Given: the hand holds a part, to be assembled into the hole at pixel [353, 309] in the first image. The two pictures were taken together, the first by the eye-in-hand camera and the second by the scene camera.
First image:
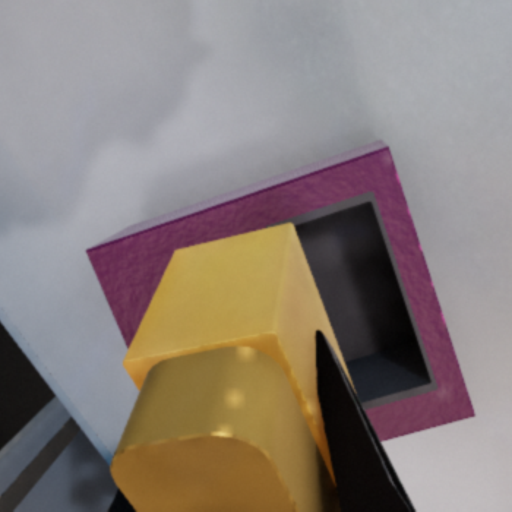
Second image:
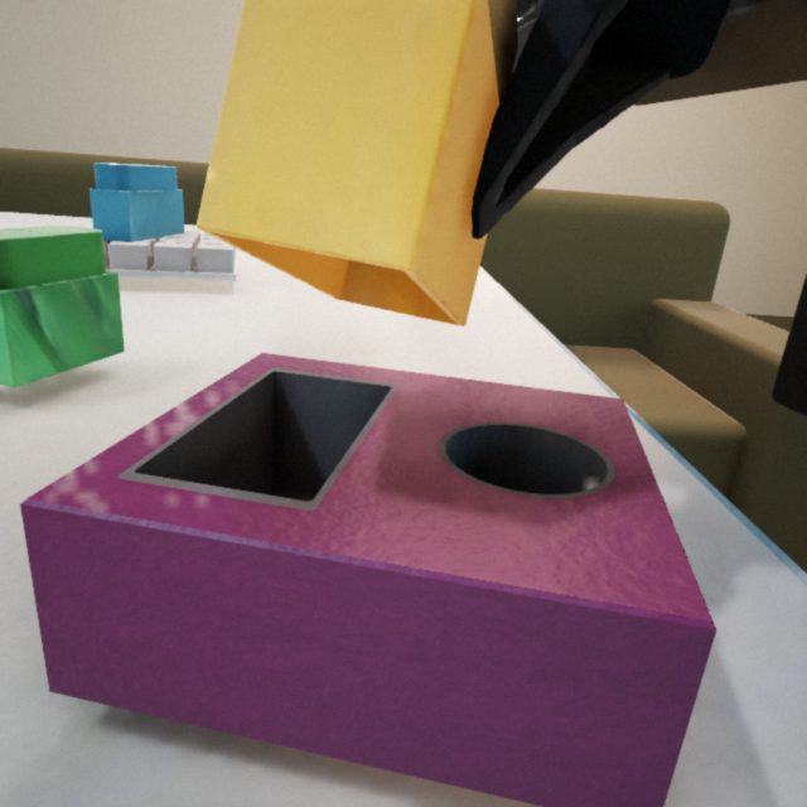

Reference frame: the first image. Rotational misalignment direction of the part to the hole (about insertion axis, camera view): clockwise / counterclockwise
clockwise
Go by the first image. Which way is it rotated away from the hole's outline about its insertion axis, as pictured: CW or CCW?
CW
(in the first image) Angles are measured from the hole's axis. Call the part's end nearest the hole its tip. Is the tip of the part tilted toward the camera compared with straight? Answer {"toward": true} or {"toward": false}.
{"toward": true}
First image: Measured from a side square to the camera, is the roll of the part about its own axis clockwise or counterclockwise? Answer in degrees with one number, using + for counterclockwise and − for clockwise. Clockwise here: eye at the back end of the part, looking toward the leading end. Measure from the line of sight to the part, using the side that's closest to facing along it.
26
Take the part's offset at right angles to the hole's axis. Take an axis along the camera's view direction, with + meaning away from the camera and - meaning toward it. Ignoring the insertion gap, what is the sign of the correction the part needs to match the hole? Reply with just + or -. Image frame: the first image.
+
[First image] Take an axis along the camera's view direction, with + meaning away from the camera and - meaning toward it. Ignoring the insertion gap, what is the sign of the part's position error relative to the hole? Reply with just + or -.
-
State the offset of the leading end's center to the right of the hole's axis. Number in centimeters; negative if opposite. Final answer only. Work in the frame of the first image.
-2.2
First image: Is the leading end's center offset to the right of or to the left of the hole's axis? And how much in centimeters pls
left, 2.2 cm
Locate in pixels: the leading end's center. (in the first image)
(273, 331)
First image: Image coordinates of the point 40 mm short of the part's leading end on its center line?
(252, 463)
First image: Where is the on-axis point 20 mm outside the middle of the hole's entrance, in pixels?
(354, 334)
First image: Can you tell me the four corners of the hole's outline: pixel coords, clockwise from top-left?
(271, 233), (371, 200), (431, 383), (336, 409)
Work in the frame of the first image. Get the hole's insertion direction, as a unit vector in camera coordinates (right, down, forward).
[0.07, -0.20, 0.98]
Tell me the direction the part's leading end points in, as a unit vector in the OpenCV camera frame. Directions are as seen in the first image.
[0.06, -0.51, 0.86]
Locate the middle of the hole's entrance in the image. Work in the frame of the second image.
(288, 421)
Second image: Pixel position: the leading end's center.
(362, 289)
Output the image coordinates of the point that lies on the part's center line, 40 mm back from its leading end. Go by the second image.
(414, 63)
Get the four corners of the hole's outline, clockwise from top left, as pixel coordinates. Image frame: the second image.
(132, 472), (273, 370), (392, 386), (311, 502)
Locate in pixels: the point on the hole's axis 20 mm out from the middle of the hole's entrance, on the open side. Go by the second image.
(288, 331)
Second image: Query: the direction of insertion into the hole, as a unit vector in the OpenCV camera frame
[-0.07, 0.94, 0.34]
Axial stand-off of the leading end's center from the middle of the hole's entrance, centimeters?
3.3 cm
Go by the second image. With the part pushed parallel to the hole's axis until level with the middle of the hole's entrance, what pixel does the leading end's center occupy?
(354, 456)
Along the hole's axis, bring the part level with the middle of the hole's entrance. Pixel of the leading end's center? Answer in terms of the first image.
(286, 291)
